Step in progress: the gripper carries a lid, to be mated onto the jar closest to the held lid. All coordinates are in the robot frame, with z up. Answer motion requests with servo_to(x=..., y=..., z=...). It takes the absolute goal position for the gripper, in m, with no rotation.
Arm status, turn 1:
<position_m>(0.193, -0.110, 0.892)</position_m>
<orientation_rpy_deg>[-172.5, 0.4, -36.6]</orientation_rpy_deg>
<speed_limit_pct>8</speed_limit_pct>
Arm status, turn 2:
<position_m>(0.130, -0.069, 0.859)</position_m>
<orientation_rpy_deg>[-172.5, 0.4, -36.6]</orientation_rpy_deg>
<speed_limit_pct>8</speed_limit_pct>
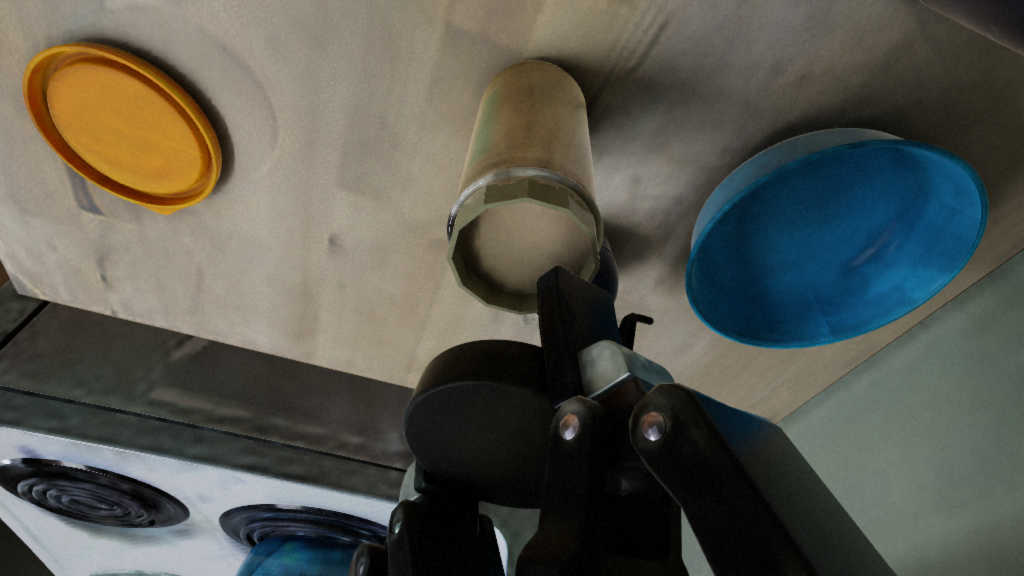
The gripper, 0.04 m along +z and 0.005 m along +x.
servo_to(x=0.135, y=-0.069, z=0.899)

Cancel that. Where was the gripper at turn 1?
(0.193, -0.110, 0.892)

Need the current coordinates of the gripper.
(0.130, -0.069, 0.859)
